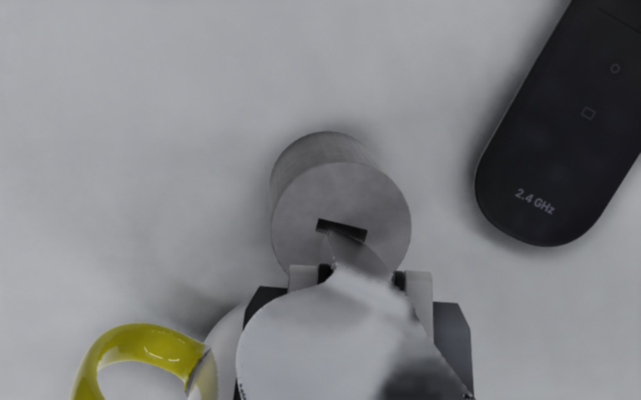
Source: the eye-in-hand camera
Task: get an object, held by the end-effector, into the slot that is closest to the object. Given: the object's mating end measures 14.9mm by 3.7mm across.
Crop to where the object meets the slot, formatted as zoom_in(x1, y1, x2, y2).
zoom_in(260, 200, 410, 350)
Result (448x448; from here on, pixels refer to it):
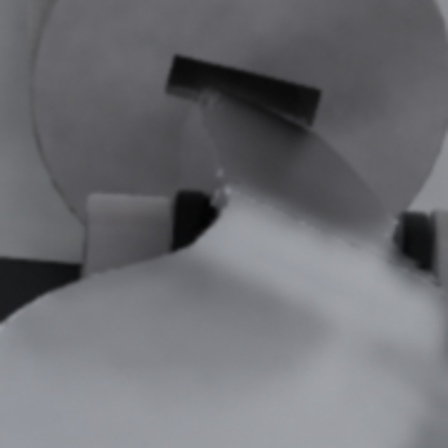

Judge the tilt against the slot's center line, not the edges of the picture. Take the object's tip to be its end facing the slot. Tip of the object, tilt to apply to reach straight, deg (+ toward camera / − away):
14°

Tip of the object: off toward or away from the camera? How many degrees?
Away, 14°

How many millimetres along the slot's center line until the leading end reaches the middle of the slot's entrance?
1 mm

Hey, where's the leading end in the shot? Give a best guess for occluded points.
(255,122)

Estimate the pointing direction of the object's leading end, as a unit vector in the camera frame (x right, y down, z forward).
[0.01, -0.01, 1.00]

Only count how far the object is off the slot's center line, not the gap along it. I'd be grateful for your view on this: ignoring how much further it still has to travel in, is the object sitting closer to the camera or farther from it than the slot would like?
farther

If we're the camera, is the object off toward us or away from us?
away from us

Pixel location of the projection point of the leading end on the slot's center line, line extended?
(244,95)

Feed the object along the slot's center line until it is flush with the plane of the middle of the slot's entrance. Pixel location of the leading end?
(253,118)

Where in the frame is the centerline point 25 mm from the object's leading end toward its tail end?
(262,140)

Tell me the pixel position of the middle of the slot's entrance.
(243,92)

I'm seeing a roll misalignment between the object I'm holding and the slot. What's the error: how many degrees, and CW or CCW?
10° CW

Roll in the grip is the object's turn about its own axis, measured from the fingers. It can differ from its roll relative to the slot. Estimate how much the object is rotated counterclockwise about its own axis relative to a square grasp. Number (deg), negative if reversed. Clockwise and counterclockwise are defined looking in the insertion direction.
-21
